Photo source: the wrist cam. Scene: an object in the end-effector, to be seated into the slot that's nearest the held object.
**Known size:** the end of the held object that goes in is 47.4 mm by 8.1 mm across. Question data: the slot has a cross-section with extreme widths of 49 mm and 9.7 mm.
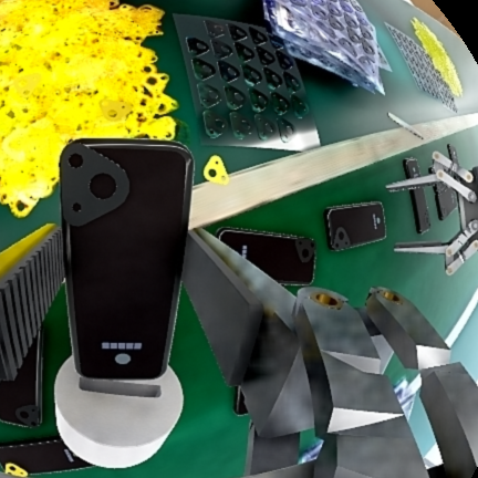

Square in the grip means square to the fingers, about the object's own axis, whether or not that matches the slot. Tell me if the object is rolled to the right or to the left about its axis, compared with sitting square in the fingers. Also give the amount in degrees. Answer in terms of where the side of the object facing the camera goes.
1° right
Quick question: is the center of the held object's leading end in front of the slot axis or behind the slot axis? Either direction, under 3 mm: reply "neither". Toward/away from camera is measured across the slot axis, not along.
In front
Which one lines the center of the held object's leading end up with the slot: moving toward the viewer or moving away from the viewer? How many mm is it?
5.0 mm away
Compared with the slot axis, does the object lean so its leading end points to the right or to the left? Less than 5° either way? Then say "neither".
Right
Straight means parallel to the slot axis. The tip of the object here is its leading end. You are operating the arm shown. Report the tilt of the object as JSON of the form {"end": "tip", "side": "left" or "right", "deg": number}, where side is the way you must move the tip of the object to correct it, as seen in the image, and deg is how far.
{"end": "tip", "side": "left", "deg": 8}
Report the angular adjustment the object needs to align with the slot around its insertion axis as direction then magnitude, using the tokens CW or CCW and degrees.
CW 2
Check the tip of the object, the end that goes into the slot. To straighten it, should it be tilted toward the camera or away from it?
Away from it
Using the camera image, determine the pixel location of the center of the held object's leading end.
[120, 376]
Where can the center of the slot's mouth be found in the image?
[120, 388]
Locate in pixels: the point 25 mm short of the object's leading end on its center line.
[121, 342]
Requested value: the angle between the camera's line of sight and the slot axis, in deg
35
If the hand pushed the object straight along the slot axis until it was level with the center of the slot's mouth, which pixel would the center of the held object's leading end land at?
[116, 394]
